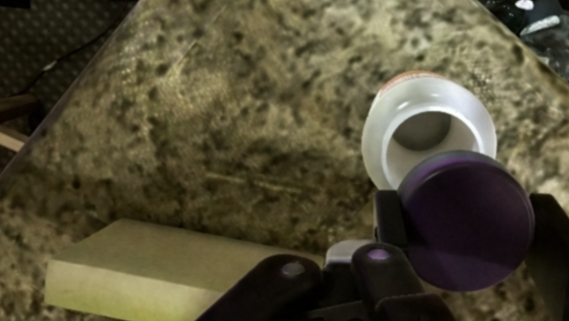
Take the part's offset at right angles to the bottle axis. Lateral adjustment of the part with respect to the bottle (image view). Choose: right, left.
Left
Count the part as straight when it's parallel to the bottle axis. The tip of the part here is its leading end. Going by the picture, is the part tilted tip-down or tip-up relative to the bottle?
tip-up
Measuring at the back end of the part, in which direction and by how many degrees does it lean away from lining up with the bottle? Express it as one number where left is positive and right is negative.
-4°
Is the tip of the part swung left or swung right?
It's swung left.
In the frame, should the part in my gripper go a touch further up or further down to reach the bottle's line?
up
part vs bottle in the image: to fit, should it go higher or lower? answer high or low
high
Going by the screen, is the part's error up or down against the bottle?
The error is down on the screen.
